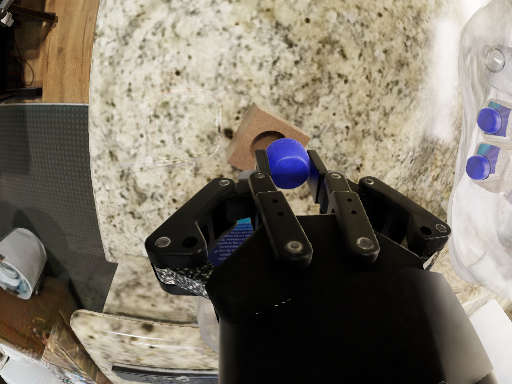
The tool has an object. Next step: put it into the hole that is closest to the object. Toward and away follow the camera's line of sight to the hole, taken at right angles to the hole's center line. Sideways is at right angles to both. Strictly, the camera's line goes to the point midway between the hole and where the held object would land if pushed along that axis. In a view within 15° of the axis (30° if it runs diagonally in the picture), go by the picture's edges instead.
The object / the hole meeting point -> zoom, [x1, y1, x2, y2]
[240, 110, 340, 210]
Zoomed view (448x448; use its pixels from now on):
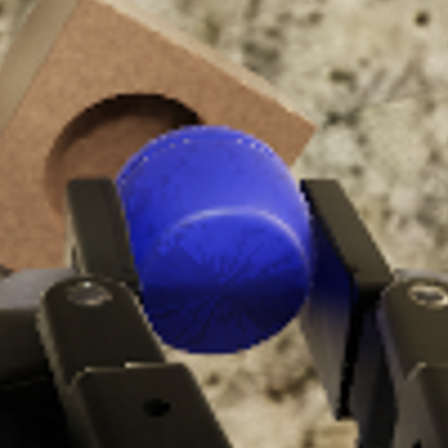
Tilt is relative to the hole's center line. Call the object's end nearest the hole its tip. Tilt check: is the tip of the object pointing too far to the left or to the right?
right
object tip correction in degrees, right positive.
-10
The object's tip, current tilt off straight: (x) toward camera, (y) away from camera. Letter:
x
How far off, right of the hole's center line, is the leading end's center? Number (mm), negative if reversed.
7.3
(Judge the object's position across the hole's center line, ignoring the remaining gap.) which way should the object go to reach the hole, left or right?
left
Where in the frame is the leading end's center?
(200,204)
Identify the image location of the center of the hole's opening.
(134,181)
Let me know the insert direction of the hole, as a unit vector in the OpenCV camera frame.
[-0.14, -0.50, 0.86]
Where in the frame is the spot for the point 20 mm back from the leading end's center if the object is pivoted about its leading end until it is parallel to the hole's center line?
(234,255)
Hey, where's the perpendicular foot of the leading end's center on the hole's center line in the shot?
(157,221)
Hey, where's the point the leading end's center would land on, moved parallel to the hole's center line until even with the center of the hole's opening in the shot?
(174,166)
